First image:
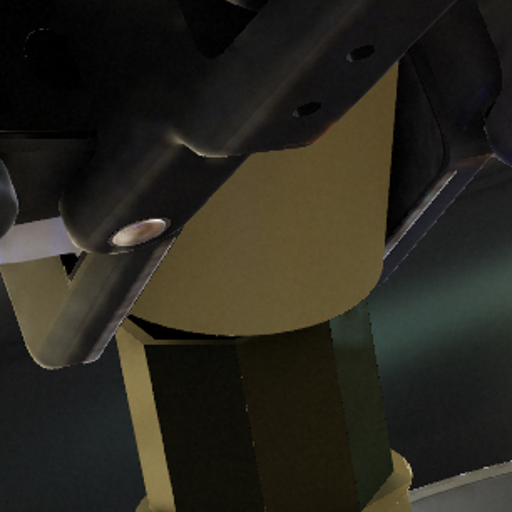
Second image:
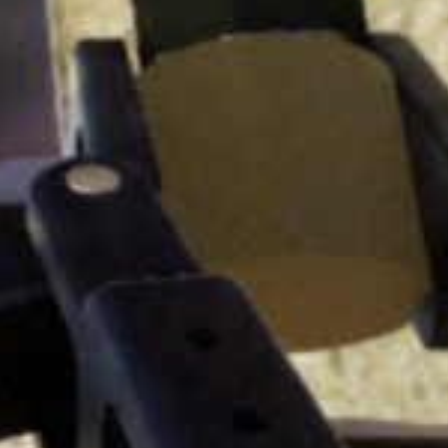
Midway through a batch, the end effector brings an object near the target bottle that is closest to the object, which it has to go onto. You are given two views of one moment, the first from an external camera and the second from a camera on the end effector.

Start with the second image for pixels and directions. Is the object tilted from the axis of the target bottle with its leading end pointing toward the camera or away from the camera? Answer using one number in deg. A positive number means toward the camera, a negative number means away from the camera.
-18
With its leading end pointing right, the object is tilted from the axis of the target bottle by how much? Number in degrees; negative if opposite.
0
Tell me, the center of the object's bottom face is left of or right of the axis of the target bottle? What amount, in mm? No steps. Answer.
0.5 mm left
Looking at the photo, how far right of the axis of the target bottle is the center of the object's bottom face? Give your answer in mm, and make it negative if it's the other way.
-0.5
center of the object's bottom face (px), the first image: (231,256)
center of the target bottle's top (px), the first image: (238,300)
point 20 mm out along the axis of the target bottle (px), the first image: (206,119)
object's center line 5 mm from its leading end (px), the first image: (233,216)
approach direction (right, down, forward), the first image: [0.12, 0.94, 0.33]
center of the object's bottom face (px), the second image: (252,99)
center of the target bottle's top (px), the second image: (251,59)
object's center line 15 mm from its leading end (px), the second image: (267,218)
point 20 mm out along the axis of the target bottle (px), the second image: (274,230)
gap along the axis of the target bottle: 4.6 mm
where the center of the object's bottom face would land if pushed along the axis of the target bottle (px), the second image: (247,61)
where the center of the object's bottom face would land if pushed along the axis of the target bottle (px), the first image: (238,297)
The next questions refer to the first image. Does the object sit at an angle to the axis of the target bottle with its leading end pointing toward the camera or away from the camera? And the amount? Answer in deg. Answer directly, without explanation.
14° away
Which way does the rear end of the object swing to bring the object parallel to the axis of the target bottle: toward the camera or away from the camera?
away
